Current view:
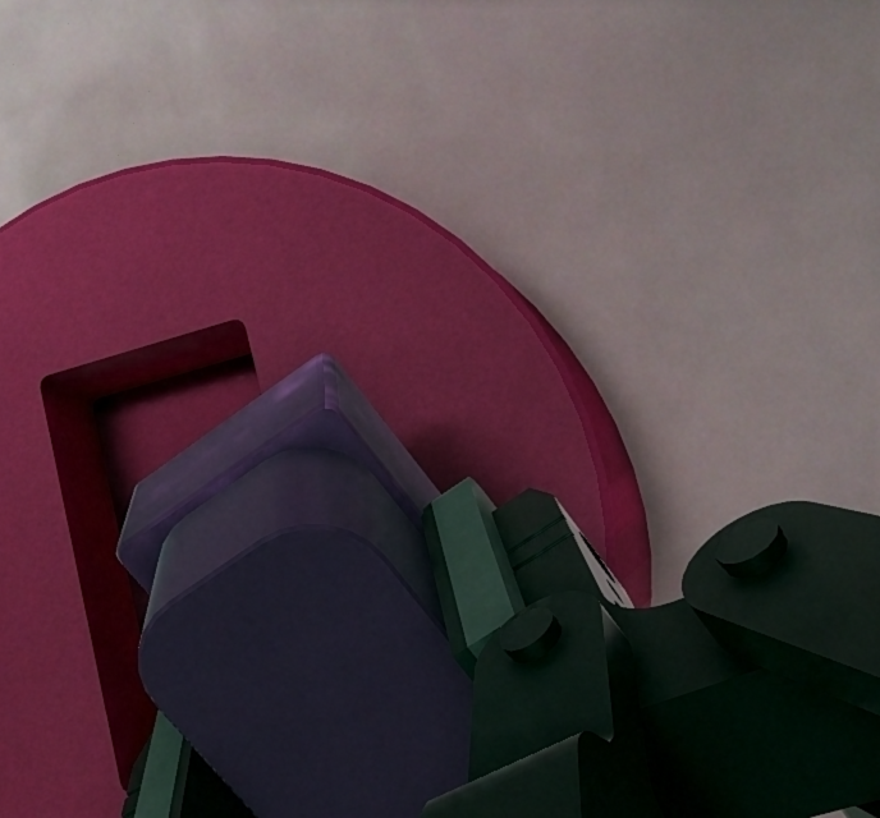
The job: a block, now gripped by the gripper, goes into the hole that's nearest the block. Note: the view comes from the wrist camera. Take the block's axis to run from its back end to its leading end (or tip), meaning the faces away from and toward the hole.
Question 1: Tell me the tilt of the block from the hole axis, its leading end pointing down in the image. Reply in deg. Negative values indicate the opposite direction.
-28

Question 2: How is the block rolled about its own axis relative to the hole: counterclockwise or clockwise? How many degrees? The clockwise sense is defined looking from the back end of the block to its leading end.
counterclockwise, 20 degrees

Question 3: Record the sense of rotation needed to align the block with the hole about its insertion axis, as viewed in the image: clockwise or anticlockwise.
clockwise

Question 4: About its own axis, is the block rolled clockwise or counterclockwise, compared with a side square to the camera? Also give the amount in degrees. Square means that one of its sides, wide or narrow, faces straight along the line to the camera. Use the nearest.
counterclockwise, 30 degrees

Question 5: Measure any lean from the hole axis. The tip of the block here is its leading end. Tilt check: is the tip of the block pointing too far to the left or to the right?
left

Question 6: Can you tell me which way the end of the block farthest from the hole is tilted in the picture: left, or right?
Right

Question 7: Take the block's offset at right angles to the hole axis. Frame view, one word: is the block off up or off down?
down

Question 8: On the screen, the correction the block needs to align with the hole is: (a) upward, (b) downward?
(a) upward
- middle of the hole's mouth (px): [183, 552]
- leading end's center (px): [372, 599]
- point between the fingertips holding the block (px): [367, 661]
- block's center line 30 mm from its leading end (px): [388, 731]
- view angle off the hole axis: 17 degrees
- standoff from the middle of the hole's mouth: 19.2 mm
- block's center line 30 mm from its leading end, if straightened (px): [330, 598]
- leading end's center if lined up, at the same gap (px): [143, 547]
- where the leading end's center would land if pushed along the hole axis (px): [392, 600]
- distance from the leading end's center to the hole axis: 32.6 mm
